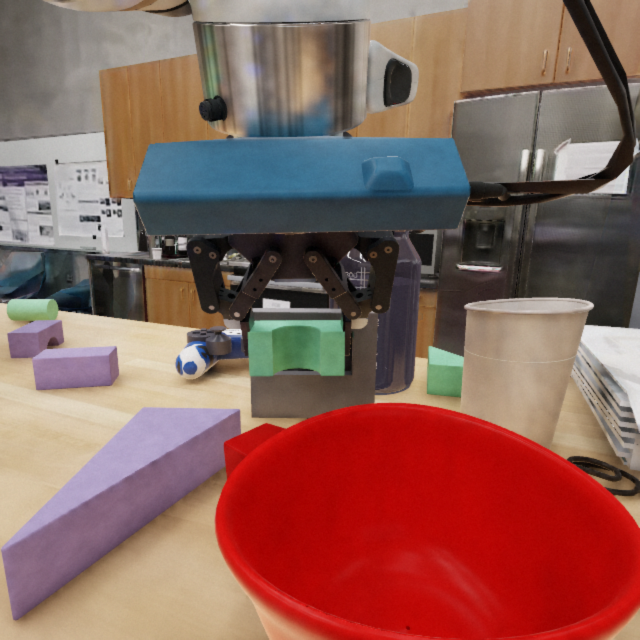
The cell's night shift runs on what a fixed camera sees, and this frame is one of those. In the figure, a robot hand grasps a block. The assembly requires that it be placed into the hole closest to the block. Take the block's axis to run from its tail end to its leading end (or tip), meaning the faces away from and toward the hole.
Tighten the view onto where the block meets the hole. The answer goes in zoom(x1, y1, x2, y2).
zoom(190, 230, 370, 410)
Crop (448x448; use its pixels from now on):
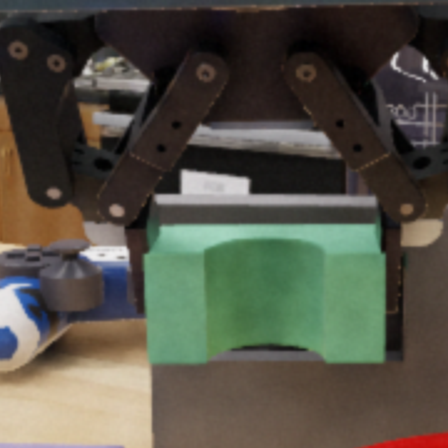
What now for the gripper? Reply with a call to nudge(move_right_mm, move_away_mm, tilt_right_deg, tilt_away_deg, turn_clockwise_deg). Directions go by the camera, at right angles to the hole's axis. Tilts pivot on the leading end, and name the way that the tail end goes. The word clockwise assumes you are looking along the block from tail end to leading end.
nudge(10.9, 15.6, 0, -1, 1)
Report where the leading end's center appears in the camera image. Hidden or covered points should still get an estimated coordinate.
(270, 276)
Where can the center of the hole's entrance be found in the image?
(297, 306)
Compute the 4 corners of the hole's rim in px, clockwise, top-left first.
(188, 250), (407, 252), (404, 361), (191, 360)
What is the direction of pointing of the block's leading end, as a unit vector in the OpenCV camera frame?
[0.00, -0.23, 0.97]
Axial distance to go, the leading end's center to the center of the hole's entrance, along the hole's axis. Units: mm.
Unclear from this far: roughly 0 to 28 mm. A closer look would settle it.
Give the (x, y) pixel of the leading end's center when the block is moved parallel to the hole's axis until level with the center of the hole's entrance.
(273, 261)
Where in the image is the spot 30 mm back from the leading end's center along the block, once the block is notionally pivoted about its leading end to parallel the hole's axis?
(265, 301)
